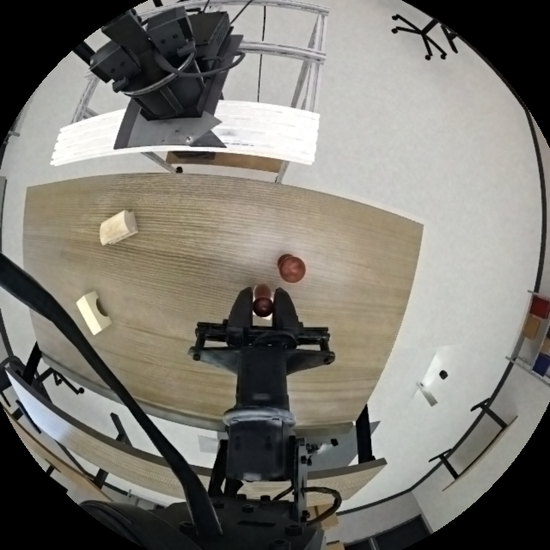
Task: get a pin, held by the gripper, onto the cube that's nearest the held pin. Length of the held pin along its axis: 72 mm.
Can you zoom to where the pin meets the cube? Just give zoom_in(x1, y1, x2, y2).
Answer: zoom_in(210, 230, 320, 340)
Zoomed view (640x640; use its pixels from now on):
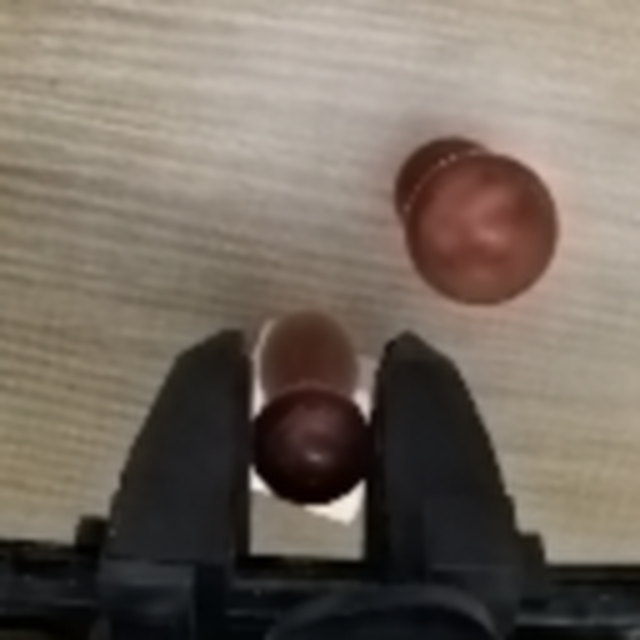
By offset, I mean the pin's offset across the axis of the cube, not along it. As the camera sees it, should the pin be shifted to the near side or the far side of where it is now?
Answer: the far side
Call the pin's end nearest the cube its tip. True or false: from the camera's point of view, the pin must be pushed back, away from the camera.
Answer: True
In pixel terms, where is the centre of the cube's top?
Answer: [310, 442]
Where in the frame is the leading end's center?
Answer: [308, 348]
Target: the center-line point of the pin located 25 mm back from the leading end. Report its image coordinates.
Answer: [309, 379]
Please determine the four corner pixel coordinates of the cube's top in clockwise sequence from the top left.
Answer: [268, 353], [405, 407], [350, 527], [216, 476]
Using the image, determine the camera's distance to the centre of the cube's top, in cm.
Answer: 24.7 cm
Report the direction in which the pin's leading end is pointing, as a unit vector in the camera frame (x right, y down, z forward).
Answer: [-0.06, -0.15, 0.99]
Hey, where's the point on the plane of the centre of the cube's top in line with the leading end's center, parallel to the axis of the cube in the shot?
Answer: [308, 347]
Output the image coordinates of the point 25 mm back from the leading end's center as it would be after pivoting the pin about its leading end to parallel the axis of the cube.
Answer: [310, 386]
